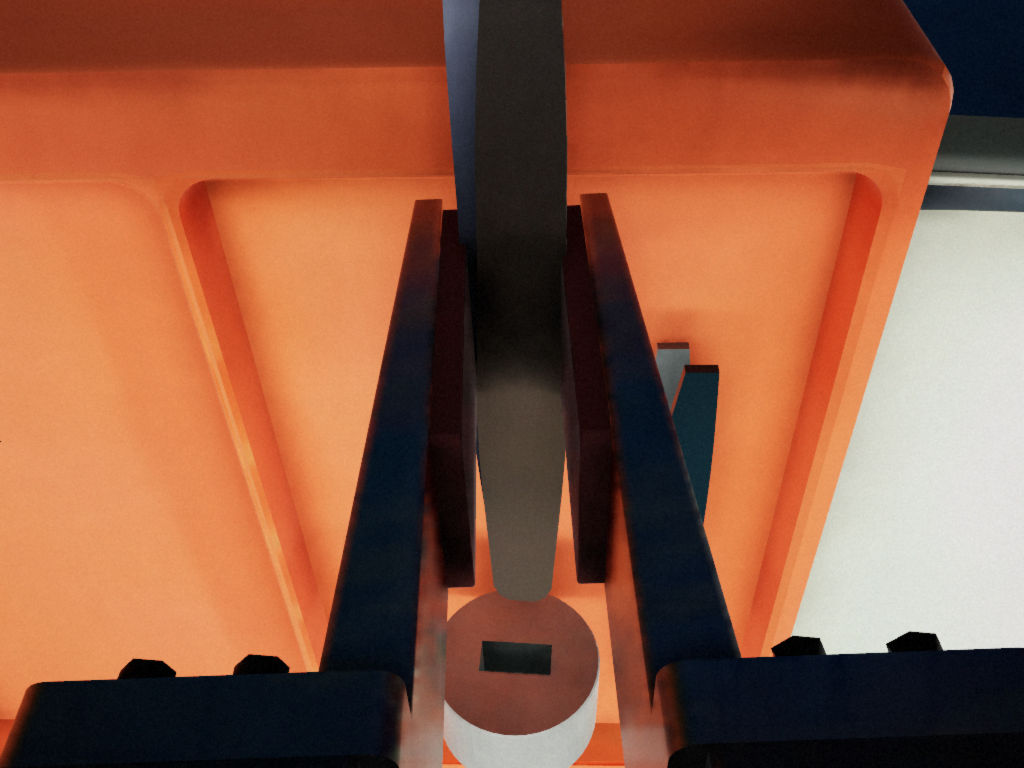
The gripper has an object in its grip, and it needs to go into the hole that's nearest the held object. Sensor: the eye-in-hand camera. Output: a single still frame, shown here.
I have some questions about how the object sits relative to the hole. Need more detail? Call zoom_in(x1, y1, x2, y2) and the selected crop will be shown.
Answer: zoom_in(380, 430, 680, 730)
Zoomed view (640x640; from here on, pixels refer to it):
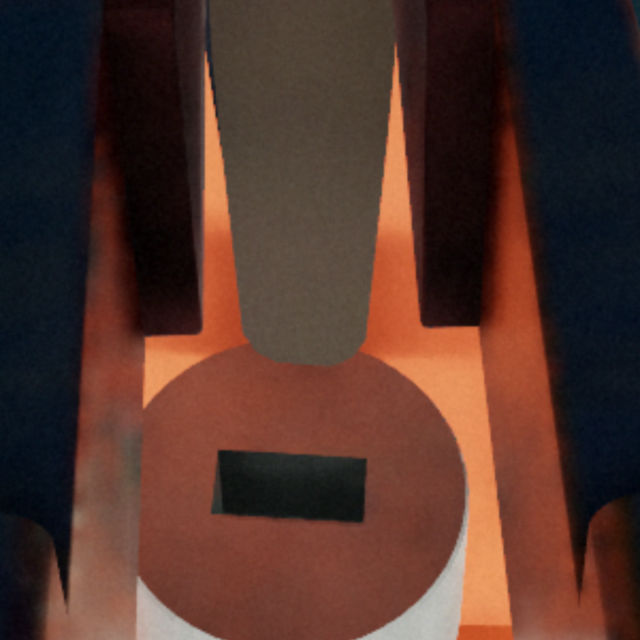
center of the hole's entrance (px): (289,485)
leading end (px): (306,346)
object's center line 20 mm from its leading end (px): (300,195)
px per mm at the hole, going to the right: 11.4
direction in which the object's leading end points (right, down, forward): [0.03, 0.71, 0.71]
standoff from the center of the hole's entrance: 23 mm
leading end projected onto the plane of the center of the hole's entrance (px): (309,500)
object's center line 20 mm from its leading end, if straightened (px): (302,188)
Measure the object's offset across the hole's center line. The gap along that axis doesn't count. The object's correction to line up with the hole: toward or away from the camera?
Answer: Away
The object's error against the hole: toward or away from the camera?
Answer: Toward
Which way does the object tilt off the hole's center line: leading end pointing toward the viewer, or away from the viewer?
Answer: away
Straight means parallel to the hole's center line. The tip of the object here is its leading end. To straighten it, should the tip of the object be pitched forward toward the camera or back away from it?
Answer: The tip should be pitched forward toward the camera.
